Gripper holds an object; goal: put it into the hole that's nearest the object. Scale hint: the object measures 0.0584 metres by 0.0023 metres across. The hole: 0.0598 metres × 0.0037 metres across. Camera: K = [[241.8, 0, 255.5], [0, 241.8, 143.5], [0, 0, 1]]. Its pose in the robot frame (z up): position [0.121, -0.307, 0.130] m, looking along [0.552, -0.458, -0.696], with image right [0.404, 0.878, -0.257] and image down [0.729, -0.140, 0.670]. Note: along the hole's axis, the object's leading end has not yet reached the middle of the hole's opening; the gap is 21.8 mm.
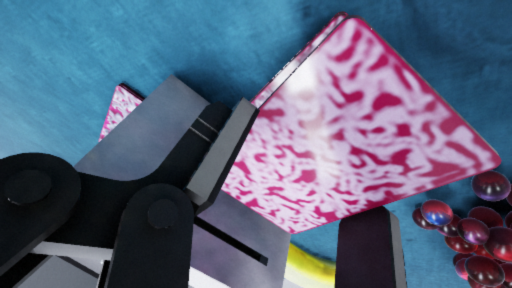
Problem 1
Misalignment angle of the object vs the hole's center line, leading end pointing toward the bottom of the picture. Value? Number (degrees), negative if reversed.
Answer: 1
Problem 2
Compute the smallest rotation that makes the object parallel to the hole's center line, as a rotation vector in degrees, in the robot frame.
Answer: [-1, -1, -3]
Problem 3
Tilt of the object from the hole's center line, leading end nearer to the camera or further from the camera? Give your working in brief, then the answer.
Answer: If it were straight, the object would be seen about 39° from end-on
It's seen about 36° from end-on
Its rear end leans 39 - 36 = 3° nearer to the camera, so its leading end points further from the camera
=> further
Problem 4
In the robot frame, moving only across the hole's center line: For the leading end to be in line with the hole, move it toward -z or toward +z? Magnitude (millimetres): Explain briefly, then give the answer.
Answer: Move toward the bottom of the picture ≈ 5.7 mm, along [0.69, 0.36, 0.63]
Move further from the camera ≈ -9.0 mm, along [0.56, 0.29, -0.77]
z: 5.7 × 0.63 + -9.0 × -0.77 = 10.5 mm
=> +z, 10.5 mm
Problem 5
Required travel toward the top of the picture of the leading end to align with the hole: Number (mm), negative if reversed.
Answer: -5.7
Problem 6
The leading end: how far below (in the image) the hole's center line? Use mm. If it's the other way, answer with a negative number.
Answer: -5.7
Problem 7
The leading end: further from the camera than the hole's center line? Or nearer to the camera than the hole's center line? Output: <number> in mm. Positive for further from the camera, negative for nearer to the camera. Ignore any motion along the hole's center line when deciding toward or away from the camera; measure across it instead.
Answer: 9.0
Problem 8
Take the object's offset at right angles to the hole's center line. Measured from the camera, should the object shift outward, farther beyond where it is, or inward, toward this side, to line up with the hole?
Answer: Inward
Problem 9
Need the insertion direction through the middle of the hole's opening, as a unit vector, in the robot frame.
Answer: [0.47, -0.89, 0.00]
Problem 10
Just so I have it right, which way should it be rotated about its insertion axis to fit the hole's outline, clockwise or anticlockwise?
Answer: Anticlockwise
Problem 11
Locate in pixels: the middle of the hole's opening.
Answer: (216, 232)
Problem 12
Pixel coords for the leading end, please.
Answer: (247, 204)
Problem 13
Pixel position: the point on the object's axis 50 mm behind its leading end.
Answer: (321, 161)
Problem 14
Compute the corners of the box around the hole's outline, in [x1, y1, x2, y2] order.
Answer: [164, 199, 261, 261]
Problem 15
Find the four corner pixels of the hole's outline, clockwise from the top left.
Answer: (168, 199), (261, 254), (259, 261), (164, 206)
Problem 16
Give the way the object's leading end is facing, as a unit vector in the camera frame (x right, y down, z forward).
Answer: [-0.54, 0.47, 0.69]
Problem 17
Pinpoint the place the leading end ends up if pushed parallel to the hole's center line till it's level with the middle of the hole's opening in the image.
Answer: (225, 215)
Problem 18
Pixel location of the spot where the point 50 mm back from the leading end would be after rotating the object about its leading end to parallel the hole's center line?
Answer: (327, 162)
